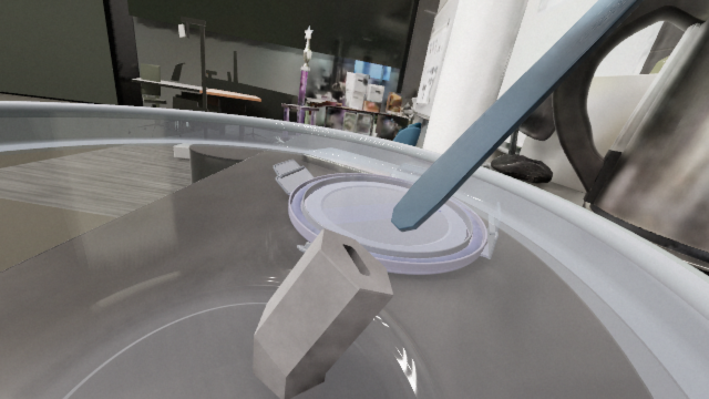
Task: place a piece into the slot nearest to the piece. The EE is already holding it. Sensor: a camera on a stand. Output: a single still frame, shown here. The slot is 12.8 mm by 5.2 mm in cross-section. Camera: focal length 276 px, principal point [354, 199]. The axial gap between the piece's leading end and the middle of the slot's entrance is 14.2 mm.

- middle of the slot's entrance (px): [357, 259]
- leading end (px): [396, 227]
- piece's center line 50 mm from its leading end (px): [526, 94]
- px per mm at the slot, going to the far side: 1.3
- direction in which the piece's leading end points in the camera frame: [-0.69, 0.72, 0.09]
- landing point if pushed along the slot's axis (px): [366, 263]
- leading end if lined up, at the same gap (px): [387, 222]
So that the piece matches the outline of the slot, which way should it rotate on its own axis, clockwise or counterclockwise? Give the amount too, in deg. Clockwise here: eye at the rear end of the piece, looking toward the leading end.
clockwise, 3 degrees
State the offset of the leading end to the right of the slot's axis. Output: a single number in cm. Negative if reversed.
0.27
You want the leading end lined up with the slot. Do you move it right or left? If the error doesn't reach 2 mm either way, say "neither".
left
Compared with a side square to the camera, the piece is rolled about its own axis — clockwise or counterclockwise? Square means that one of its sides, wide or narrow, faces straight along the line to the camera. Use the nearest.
clockwise
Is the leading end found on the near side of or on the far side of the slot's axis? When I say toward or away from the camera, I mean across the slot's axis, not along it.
far side
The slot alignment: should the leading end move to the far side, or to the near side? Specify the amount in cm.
near side, 0.26 cm
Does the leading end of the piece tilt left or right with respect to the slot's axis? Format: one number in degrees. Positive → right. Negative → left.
-5
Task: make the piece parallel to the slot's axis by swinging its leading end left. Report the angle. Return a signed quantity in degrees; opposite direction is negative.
-5
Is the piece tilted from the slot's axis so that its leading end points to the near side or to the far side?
near side
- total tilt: 10 degrees
